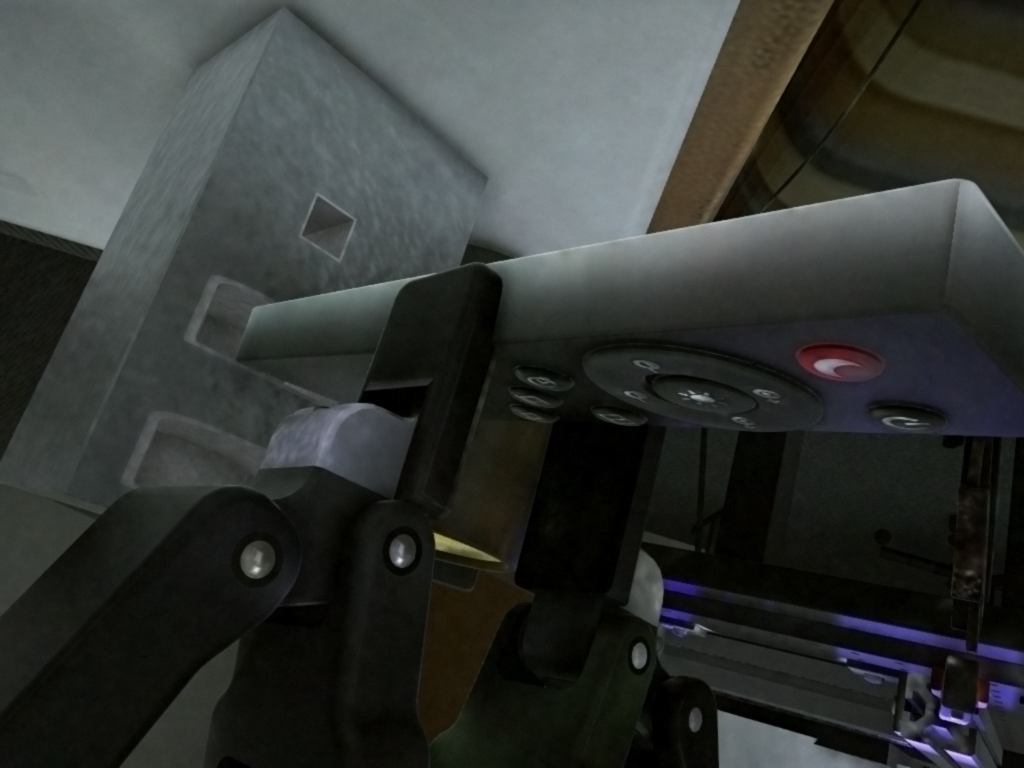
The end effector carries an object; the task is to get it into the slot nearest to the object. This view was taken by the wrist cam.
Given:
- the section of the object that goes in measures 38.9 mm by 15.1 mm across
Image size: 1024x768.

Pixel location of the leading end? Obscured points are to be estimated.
[315, 361]
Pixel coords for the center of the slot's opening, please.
[281, 346]
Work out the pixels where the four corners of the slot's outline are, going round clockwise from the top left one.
[221, 275], [357, 351], [336, 409], [193, 340]
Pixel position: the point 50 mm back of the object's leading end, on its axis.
[441, 353]
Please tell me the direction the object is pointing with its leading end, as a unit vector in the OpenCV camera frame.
[-0.67, 0.01, 0.74]
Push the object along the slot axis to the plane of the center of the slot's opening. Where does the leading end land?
[295, 363]
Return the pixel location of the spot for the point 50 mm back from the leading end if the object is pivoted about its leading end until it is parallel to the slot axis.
[451, 347]
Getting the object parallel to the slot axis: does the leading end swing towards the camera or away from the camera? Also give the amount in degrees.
Towards, 3°
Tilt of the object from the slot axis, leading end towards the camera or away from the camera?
Away
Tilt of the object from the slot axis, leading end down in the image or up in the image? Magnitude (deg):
Up, 1°
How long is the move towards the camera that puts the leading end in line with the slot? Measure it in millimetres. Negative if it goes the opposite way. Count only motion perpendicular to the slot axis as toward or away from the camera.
3.2
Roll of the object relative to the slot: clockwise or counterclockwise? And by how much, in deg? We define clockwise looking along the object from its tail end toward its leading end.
Counterclockwise, 4°
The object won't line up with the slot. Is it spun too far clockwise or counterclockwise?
It's spun 4° too far counterclockwise.
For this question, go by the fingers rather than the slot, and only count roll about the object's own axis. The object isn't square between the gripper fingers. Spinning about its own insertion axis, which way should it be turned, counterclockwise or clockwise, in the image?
clockwise
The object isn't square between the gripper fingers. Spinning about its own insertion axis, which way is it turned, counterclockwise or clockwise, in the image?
counterclockwise
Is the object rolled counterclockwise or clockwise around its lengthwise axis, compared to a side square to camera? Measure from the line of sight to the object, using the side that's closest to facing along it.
Clockwise
